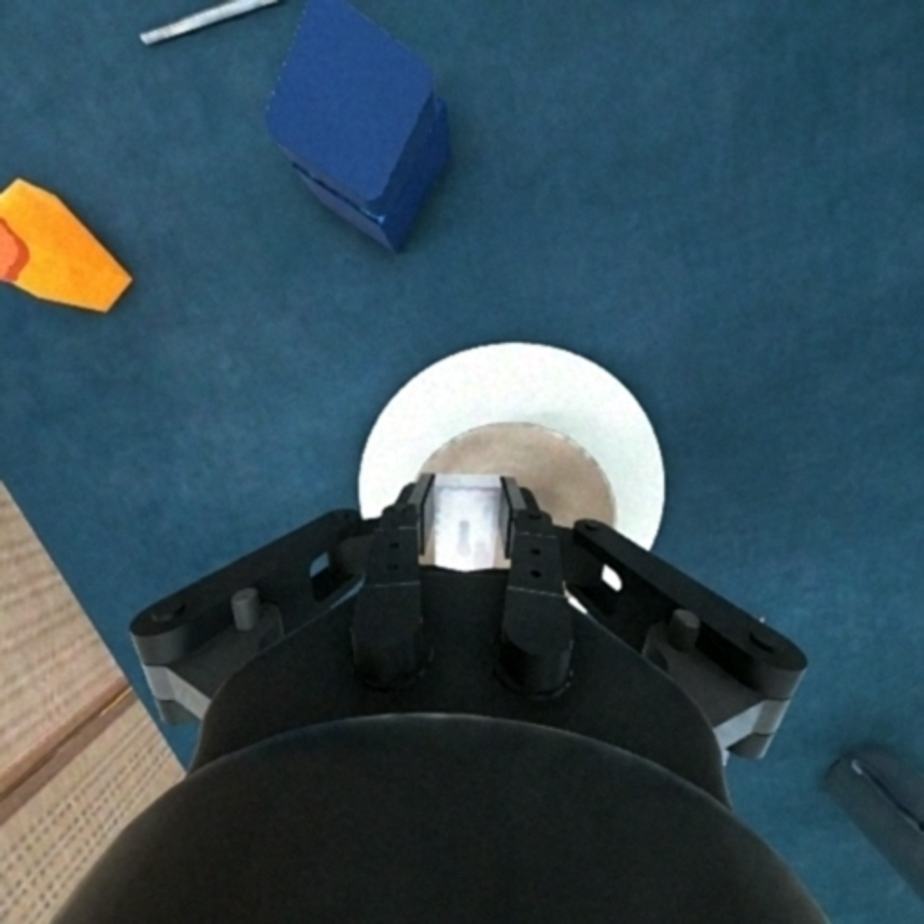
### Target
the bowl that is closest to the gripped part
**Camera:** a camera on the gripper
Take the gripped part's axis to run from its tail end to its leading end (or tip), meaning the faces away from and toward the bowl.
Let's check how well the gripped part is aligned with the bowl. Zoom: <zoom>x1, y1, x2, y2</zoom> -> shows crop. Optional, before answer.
<zoom>230, 280, 680, 730</zoom>
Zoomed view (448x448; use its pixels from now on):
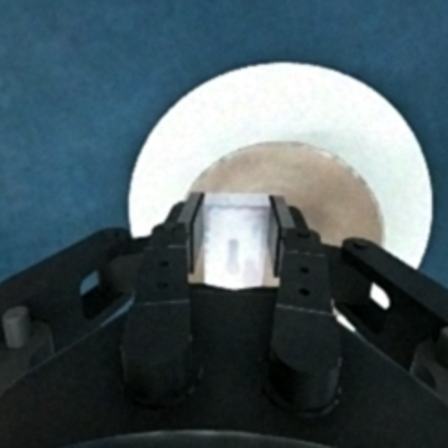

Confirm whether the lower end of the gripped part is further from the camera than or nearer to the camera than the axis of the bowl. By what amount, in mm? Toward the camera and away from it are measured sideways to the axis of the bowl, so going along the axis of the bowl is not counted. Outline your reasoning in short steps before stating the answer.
Leading end at [235, 239], bowl at [277, 247]
Gap along the axis ≈ 11.6 mm
Pushed straight in, it lands at [235, 231]
Its miss has a component of 18.8 px nearer to the camera
Scale that way ≈ 1.65 px/mm
Offset = 18.8 / 1.65 = 11.4 mm
Answer: Nearer, 11.4 mm

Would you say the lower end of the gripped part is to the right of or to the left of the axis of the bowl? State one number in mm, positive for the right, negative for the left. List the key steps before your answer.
Leading end at [235, 239], bowl at [277, 247]
Gap along the axis ≈ 11.6 mm
Pushed straight in, it lands at [235, 231]
Its miss has a component of 40.6 px to the left
Scale that way ≈ 1.77 px/mm
Offset = 40.6 / 1.77 = 22.9 mm
Answer: -22.9

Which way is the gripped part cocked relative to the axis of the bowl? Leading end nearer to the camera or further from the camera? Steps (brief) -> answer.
If it were straight, the gripped part would be seen about 24° from end-on
It's seen about 38° from end-on
Its tail end leans 38 - 24 = 14° further from the camera, so its leading end points nearer to the camera
Answer: Nearer
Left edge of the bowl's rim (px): [177, 254]
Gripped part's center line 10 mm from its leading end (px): [234, 252]
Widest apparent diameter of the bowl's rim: 204 px
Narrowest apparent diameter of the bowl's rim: 186 px
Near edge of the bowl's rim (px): [270, 146]
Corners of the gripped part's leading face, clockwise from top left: [205, 191], [268, 193], [260, 281], [206, 278]
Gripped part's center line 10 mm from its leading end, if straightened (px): [234, 247]
